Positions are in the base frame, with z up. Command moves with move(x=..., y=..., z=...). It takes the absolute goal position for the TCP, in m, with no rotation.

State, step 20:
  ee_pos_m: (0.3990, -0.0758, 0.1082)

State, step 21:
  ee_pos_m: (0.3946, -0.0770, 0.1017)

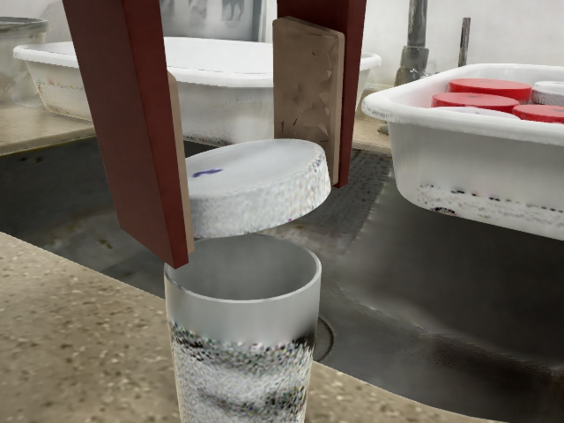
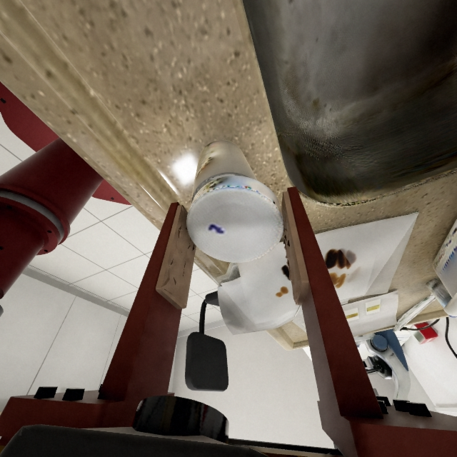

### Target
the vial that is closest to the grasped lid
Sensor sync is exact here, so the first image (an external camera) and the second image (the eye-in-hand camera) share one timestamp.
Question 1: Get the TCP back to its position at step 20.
move(x=0.3990, y=-0.0758, z=0.1082)
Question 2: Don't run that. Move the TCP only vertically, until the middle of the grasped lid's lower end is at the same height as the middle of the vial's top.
move(x=0.3946, y=-0.0770, z=0.0871)
